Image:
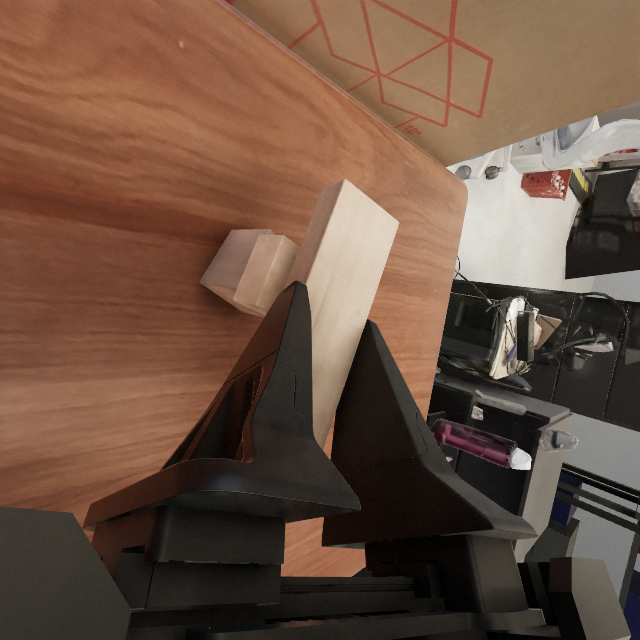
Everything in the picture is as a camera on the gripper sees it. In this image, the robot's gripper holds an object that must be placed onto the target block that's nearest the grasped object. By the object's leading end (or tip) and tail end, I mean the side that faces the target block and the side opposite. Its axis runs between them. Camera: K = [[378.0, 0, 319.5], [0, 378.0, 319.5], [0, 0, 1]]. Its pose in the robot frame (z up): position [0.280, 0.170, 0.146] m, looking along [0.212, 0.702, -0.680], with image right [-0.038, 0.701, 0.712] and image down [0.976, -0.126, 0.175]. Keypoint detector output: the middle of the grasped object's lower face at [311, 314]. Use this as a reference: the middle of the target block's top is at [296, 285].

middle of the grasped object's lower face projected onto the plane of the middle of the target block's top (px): [290, 309]
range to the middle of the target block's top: 14.9 cm
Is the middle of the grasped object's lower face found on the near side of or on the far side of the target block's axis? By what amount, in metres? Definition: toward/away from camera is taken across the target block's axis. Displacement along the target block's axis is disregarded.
0.0003 m to the near side
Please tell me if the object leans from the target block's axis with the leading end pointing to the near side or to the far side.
far side
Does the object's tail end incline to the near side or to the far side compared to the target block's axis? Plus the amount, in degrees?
13 deg to the near side
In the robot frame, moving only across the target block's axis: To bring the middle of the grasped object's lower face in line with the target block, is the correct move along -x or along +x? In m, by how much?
0.0094 m -x
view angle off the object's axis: 33 deg
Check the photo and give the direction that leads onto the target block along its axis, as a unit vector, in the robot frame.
[0.00, 0.00, -1.00]
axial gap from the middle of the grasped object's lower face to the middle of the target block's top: 0.0114 m
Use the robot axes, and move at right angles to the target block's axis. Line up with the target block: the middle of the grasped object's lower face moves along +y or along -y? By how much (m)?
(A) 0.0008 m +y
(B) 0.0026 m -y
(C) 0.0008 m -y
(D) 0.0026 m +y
D
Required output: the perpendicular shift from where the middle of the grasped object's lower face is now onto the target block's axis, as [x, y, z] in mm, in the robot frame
[-9.4, 2.6, 0.0]
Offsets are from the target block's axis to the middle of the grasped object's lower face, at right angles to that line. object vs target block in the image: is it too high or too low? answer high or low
low
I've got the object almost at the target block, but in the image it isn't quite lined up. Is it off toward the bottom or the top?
bottom
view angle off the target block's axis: 43 deg
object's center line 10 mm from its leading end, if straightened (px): [330, 319]
